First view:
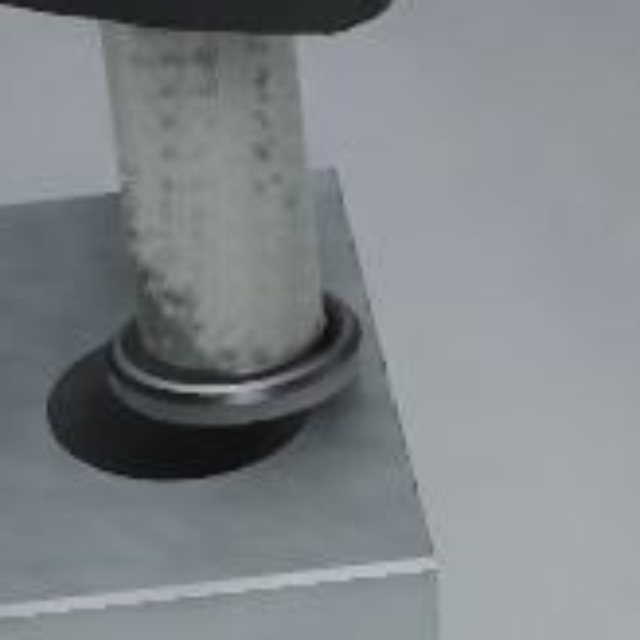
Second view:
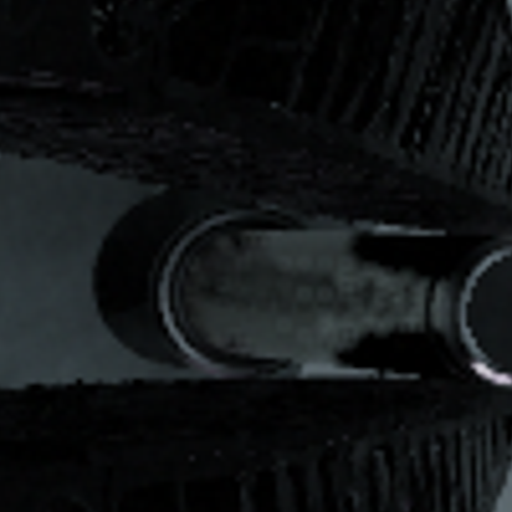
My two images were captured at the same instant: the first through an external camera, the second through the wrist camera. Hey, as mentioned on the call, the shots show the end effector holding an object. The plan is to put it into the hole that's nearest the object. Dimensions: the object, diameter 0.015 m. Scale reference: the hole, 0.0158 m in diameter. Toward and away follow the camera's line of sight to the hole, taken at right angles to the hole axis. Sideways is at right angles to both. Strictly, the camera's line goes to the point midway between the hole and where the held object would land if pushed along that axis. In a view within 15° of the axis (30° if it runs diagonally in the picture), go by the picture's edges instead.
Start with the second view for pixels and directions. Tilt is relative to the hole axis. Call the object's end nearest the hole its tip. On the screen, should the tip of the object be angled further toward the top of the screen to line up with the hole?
Yes

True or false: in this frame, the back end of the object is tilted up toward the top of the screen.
True

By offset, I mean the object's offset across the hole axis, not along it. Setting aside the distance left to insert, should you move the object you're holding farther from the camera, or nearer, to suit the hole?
Nearer

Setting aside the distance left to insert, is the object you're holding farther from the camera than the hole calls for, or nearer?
Farther

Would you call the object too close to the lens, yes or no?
No
